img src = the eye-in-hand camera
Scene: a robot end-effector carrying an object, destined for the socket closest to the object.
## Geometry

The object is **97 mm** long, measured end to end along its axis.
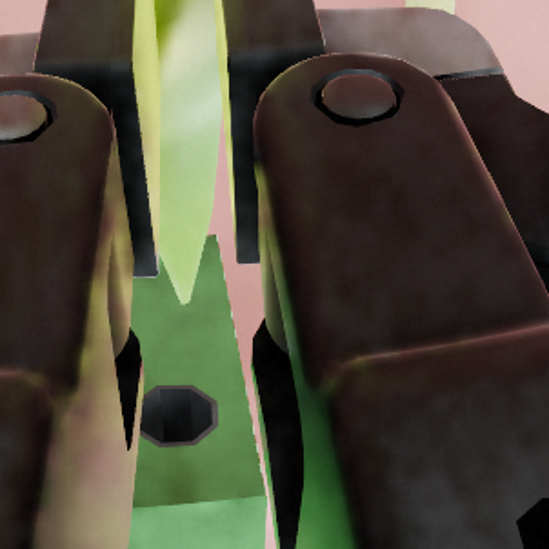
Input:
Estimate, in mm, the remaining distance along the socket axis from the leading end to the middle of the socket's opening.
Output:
27.4 mm
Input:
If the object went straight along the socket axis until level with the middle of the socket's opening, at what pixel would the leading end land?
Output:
(191, 431)
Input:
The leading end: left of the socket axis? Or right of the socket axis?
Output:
Right
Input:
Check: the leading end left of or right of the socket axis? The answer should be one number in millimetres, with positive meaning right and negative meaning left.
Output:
2.3
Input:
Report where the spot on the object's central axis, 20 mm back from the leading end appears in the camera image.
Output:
(180, 184)
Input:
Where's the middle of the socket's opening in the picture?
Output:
(174, 414)
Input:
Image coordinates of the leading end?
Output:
(184, 303)
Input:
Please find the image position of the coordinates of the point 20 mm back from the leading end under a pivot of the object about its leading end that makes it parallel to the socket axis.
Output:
(177, 181)
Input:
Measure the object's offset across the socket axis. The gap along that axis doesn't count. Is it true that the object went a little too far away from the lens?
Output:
No
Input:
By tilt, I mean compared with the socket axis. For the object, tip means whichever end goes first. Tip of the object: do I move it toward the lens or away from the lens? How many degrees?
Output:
Toward the lens, 1.8°
